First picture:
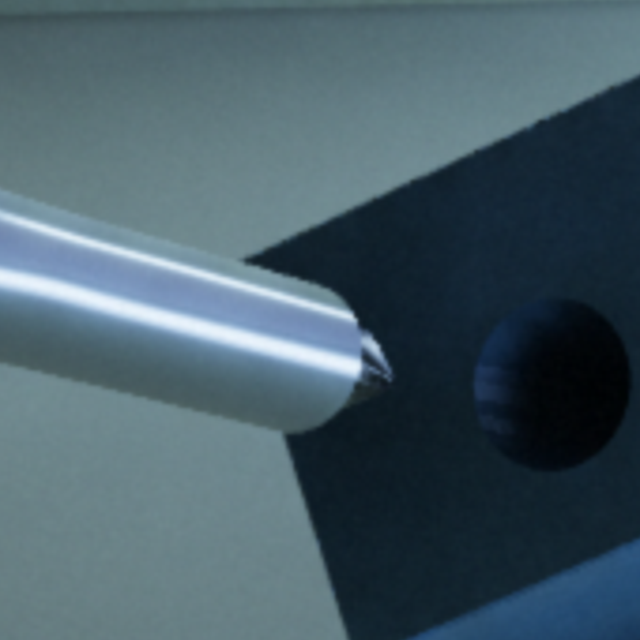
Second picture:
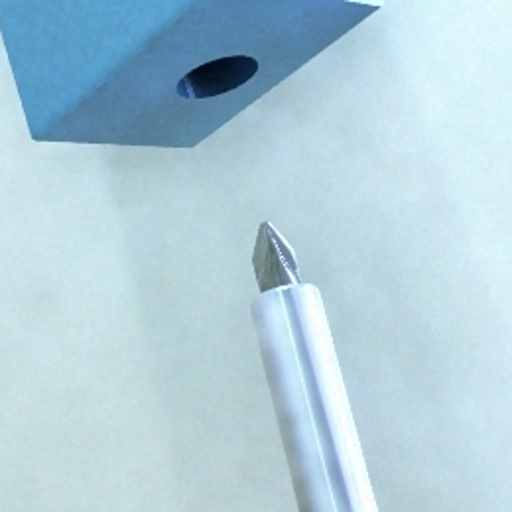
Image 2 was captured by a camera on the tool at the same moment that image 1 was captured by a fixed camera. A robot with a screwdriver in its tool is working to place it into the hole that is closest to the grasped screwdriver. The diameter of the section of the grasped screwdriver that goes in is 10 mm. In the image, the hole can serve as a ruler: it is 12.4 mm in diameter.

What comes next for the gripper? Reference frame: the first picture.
Swing the screwdriver's rear end 2° toward the bottom of the picture and 4° nearer to the camera, pivoting on its leading end. Move the screwdriver 2 mm toward the top of the picture. Then guide it straight in.
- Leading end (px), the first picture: x=389, y=382
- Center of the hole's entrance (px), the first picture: x=551, y=384
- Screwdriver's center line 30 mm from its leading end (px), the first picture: x=140, y=315
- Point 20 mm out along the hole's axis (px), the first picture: x=419, y=358
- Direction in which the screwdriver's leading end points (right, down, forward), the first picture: [0.46, 0.18, 0.87]
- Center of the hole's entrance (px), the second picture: x=217, y=77
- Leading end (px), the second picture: x=264, y=222
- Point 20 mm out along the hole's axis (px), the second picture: x=259, y=202
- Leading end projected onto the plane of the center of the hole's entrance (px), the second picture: x=217, y=83
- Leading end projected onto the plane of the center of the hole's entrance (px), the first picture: x=538, y=410
